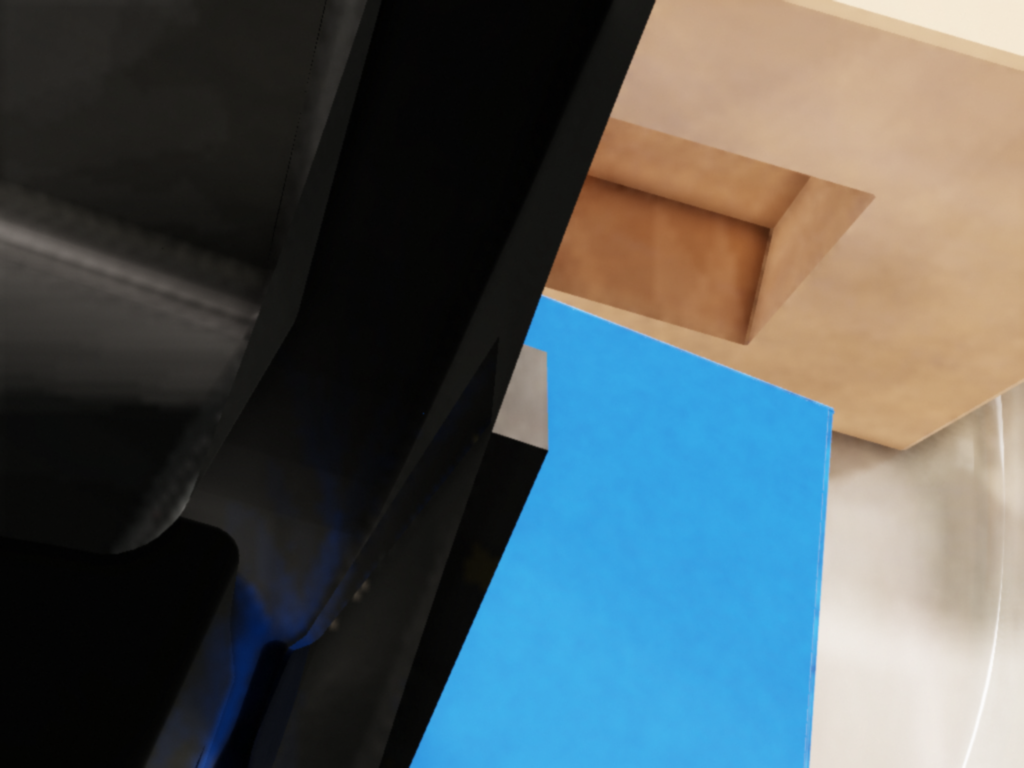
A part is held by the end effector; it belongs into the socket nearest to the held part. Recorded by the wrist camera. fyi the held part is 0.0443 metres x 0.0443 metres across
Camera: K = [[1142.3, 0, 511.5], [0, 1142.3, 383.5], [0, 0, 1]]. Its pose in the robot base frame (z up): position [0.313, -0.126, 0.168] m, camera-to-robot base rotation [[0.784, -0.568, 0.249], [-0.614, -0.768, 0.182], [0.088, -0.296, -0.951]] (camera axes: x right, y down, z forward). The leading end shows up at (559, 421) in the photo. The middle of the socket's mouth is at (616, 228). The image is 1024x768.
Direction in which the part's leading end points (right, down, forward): [0.20, -0.84, 0.50]
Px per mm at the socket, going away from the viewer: 3.9
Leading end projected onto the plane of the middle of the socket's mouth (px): (607, 243)

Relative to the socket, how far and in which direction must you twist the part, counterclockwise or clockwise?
Twist it 12.4° counterclockwise.

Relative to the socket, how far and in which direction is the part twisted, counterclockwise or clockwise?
It's twisted 12.4° clockwise.

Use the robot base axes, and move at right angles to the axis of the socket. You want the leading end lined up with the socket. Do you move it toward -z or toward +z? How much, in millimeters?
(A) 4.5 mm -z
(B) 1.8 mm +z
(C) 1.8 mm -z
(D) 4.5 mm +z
D

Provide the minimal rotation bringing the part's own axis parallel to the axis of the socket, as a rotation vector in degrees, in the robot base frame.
[7, -10, -3]

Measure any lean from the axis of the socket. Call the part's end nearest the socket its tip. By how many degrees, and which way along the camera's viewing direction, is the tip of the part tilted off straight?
12.1° away from the camera

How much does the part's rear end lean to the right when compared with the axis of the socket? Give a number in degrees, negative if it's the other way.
3.2

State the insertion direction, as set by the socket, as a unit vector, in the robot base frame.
[0.80, 0.59, 0.00]

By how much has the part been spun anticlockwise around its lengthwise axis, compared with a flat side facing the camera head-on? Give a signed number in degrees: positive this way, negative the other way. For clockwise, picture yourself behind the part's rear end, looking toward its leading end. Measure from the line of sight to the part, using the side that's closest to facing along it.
-16.9

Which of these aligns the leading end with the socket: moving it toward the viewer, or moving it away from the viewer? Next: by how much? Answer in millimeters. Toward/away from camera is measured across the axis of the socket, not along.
Toward, 4.5 mm

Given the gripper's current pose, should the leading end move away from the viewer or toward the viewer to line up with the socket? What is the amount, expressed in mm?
Toward, 4.5 mm
